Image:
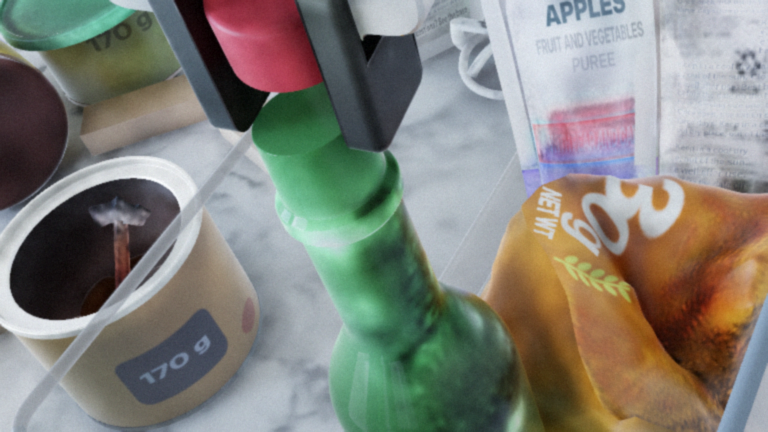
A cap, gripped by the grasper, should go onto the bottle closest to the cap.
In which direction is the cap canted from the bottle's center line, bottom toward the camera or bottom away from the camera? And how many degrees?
Away, 10 degrees

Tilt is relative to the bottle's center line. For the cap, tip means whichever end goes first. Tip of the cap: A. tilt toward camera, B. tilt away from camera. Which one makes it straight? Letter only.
A

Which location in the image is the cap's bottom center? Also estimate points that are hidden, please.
[296, 40]

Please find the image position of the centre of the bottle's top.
[304, 115]

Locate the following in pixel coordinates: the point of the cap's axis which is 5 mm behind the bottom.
[287, 20]

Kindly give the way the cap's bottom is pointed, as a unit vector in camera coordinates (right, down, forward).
[0.22, 0.55, 0.80]

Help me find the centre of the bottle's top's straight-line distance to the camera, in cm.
19.0 cm

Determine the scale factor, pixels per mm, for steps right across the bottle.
5.4

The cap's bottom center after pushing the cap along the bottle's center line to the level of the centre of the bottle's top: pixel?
[325, 108]

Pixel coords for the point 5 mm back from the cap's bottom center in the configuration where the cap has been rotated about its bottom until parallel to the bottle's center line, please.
[286, 17]
